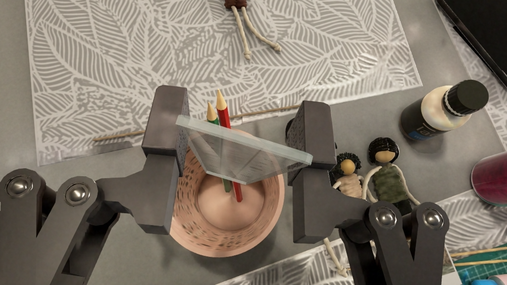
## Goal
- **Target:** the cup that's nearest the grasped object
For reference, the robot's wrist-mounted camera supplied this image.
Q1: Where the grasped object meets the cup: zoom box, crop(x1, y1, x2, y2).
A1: crop(40, 5, 320, 285)
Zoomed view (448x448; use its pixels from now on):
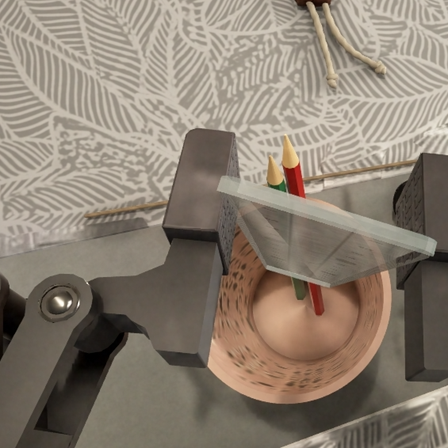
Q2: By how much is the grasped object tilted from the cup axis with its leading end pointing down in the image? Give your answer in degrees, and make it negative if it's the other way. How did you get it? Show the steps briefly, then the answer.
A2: Leading end at [298, 276]
50 mm back along its center line: [301, 270]
If it were straight, that would be at [286, 263]
The difference has a component of 6.5 px down in the image
At about 2.82 px/mm, that's 6.5 / 2.82 = 2.3 mm
Its back end leans asin(2.3 / 50) = 3° that way, so its leading end points up in the image
Answer: -3
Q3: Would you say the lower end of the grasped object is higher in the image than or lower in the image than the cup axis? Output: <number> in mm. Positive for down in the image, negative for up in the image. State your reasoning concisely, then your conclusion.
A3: Leading end at [298, 276], cup at [288, 295]
Gap along the axis ≈ 2.1 mm
Pushed straight in, it lands at [298, 277]
Its miss has a component of 18.3 px up in the image
Scale that way ≈ 2.22 px/mm
Offset = 18.3 / 2.22 = 8.2 mm
Answer: -8.2
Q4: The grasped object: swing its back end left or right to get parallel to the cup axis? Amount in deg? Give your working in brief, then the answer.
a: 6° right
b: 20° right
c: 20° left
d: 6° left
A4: Leading end at [298, 276]
50 mm back along its center line: [301, 270]
If it were straight, that would be at [286, 263]
The difference has a component of 15.2 px right
At about 2.83 px/mm, that's 15.2 / 2.83 = 5.4 mm
Its back end leans asin(5.4 / 50) = 6° that way, so its leading end points left
Answer: d
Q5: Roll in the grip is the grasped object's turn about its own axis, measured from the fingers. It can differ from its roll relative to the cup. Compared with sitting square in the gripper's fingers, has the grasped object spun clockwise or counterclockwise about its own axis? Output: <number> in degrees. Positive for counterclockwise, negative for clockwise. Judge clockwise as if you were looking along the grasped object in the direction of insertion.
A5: -12
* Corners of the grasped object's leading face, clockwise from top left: [268, 265], [329, 283], [327, 287], [267, 269]
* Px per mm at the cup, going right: 2.2
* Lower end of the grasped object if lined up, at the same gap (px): [287, 295]
